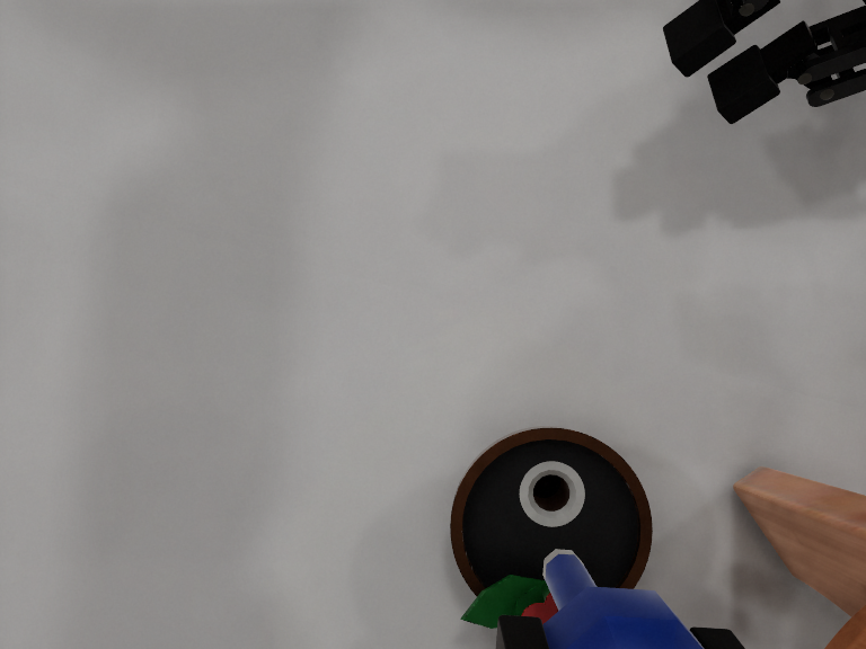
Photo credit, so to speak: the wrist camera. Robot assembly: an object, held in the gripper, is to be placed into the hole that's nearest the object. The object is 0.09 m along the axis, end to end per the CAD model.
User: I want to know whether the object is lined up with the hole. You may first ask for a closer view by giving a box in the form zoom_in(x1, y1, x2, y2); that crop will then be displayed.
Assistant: zoom_in(430, 420, 640, 630)
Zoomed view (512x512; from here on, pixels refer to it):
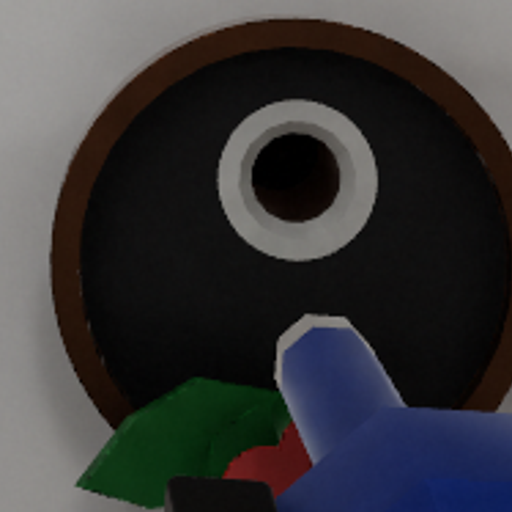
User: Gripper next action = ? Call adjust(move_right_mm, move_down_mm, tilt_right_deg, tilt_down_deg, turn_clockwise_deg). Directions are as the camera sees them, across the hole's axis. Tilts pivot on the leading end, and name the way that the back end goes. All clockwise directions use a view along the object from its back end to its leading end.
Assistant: adjust(3.9, -9.4, -4, -6, 0)
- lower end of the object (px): x=318, y=353
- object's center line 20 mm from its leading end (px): x=350, y=415
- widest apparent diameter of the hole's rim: 111 px
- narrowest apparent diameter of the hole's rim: 108 px
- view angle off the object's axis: 19°
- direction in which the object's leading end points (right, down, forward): [-0.03, -0.06, 1.00]
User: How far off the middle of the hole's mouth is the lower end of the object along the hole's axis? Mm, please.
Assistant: Hard to tell when looking along the axis: about 48 to 83 mm. A side view would help.
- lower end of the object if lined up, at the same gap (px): x=353, y=266
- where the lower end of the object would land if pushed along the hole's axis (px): x=269, y=248
